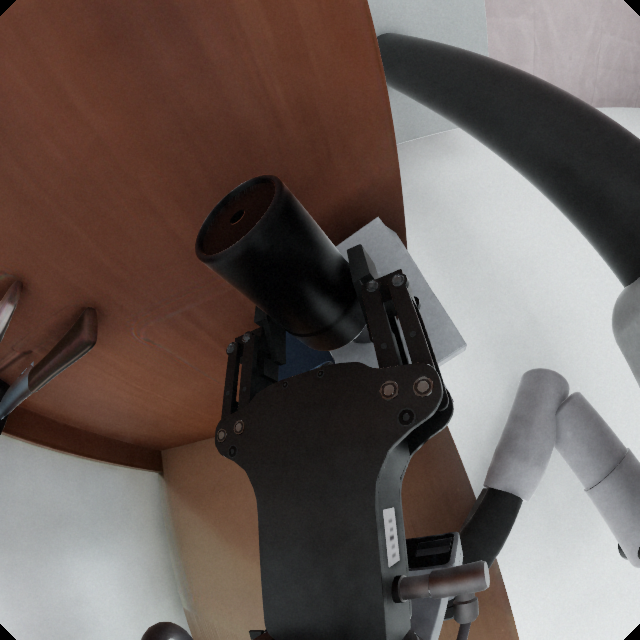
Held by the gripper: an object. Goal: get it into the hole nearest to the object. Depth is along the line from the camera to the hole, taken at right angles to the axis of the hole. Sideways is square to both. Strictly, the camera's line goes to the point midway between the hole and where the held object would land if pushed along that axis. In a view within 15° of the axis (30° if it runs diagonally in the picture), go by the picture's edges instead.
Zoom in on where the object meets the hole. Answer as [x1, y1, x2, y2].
[200, 160, 490, 450]
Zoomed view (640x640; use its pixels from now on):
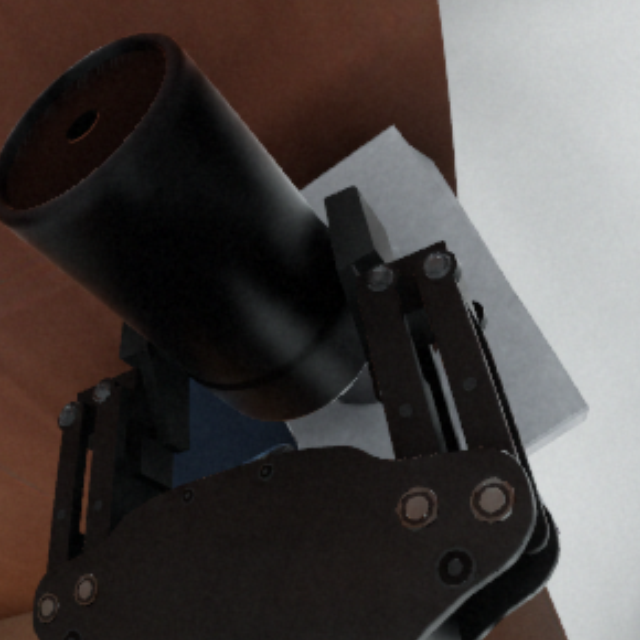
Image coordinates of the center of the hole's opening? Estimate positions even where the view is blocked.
(361, 321)
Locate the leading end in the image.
(292, 335)
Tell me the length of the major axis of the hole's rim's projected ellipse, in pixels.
167 px
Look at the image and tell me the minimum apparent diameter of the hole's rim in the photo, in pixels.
154 px
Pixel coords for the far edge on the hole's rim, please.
(296, 284)
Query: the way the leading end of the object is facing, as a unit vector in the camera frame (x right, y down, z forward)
[0.48, 0.43, 0.76]
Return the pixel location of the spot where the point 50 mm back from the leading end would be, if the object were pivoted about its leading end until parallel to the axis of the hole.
(173, 276)
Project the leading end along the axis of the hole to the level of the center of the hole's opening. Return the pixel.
(332, 355)
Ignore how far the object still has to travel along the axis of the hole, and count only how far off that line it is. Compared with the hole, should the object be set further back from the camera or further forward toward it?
Further forward
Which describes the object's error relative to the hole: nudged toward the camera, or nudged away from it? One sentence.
It's nudged away from the camera.
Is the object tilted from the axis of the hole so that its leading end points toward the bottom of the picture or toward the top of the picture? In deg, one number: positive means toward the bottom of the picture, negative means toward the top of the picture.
11
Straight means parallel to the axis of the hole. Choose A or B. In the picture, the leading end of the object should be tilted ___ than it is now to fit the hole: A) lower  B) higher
B
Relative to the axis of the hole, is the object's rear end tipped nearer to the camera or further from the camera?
Further
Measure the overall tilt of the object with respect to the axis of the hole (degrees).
17°
